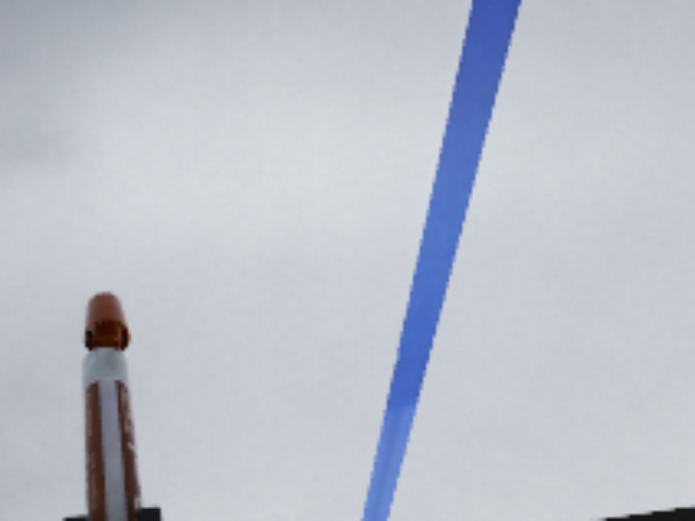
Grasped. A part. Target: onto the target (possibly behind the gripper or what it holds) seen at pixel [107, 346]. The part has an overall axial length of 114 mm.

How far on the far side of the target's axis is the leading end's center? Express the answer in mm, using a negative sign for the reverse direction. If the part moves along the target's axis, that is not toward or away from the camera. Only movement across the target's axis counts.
6
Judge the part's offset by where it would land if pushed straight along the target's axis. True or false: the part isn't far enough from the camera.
False
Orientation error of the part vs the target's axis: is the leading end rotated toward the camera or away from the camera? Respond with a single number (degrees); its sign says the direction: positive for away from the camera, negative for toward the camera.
-4
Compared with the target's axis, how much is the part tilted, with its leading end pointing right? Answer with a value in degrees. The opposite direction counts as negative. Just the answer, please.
1
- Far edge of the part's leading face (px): (106, 380)
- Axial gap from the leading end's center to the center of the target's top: 3 mm
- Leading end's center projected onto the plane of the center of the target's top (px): (104, 358)
